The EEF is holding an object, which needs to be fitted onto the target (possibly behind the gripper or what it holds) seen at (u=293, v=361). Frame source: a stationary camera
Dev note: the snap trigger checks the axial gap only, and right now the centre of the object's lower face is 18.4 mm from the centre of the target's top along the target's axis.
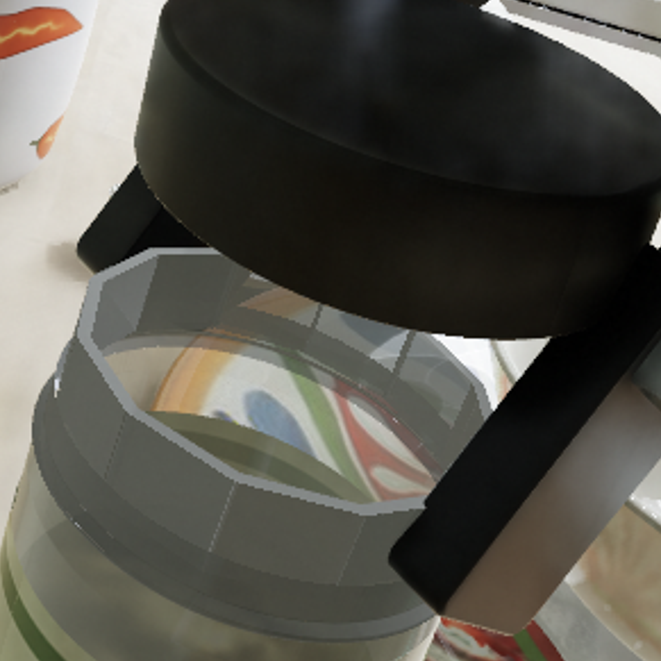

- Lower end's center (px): (382, 189)
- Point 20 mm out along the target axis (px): (358, 186)
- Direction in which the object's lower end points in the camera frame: [-0.22, 0.88, 0.42]
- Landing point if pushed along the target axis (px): (323, 344)
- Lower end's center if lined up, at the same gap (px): (352, 200)

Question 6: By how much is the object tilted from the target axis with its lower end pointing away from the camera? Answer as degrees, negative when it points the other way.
4

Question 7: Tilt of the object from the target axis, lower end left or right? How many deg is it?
3° right

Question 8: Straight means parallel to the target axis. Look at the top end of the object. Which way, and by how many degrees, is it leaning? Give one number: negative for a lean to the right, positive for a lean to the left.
+3°

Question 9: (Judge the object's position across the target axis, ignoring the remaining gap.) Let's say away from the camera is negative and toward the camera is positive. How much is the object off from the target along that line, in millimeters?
-5.6 mm

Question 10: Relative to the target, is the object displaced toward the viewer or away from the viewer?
Away from the viewer
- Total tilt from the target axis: 5°
